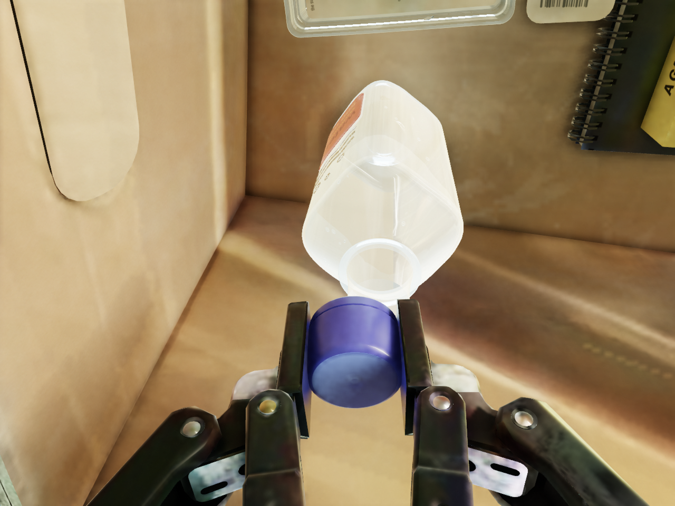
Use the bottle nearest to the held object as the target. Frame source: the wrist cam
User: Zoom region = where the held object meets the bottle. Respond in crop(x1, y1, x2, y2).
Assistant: crop(210, 240, 430, 460)
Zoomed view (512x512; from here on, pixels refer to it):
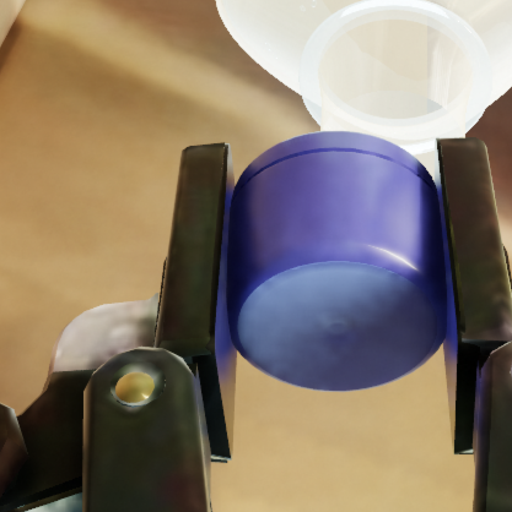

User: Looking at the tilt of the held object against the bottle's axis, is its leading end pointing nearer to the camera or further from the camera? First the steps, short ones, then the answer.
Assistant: Leading end at (335, 204)
20 mm back along its center line: (337, 317)
If it were straight, that would be at (324, 311)
The difference has a component of 5.6 px further from the camera
At about 5.51 px/mm, that's 5.6 / 5.51 = 1.0 mm
Its rear end leans asin(1.0 / 20) = 3° that way, so its leading end points nearer to the camera
Answer: Nearer

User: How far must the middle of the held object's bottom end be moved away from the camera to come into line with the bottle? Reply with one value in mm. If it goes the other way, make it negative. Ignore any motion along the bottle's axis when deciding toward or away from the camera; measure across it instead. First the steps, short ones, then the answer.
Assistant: Leading end at (335, 204), bottle at (392, 148)
Gap along the axis ≈ 22.6 mm
Pushed straight on, it lands at (344, 106)
Its miss has a component of 38.1 px nearer to the camera
Scale that way ≈ 4.98 px/mm
Offset = 38.1 / 4.98 = 7.7 mm
Answer: 7.7

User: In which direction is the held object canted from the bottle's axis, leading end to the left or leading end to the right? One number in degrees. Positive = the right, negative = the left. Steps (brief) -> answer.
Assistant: Leading end at (335, 204)
20 mm back along its center line: (337, 317)
If it were straight, that would be at (324, 311)
The difference has a component of 12.6 px to the right
At about 7.93 px/mm, that's 12.6 / 7.93 = 1.6 mm
Its rear end leans asin(1.6 / 20) = 5° that way, so its leading end points to the left
Answer: -5
